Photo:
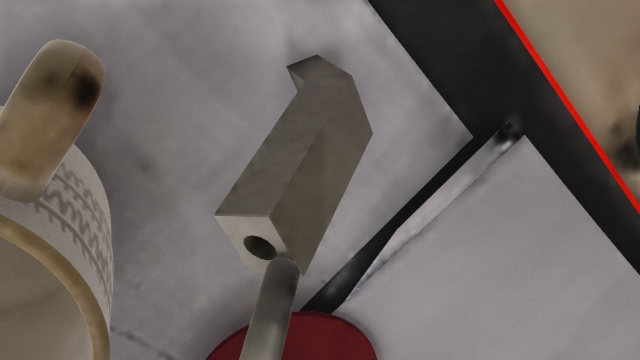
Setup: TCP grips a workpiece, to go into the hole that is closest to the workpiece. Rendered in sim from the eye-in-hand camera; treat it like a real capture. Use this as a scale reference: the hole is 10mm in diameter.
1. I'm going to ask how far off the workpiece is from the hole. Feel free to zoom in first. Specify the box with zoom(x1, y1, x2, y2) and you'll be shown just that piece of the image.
zoom(170, 140, 390, 360)
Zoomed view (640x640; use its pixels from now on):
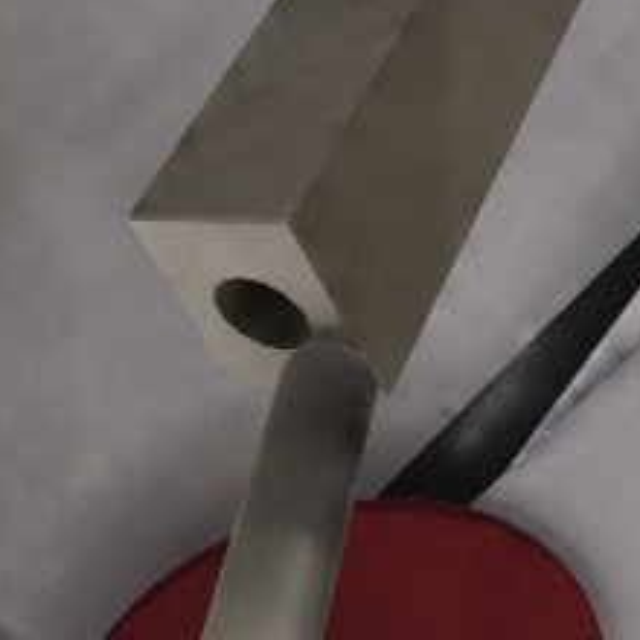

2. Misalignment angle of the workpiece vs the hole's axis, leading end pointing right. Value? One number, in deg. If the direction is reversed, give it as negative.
-9

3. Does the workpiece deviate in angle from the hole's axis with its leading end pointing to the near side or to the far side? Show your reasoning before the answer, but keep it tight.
If it were straight, the workpiece would be seen about 60° from end-on
It's seen about 46° from end-on
Its rear end leans 60 - 46 = 14° to the near side, so its leading end points to the far side
Answer: Far side
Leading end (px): (331,375)
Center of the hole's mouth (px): (261,314)
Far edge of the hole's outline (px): (249,339)
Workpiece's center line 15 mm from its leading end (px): (298,502)
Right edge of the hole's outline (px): (309,340)
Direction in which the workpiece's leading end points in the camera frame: [0.13, -0.57, 0.81]
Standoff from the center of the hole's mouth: 2.5 mm
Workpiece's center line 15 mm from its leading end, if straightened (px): (259,513)
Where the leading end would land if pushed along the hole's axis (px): (342,354)
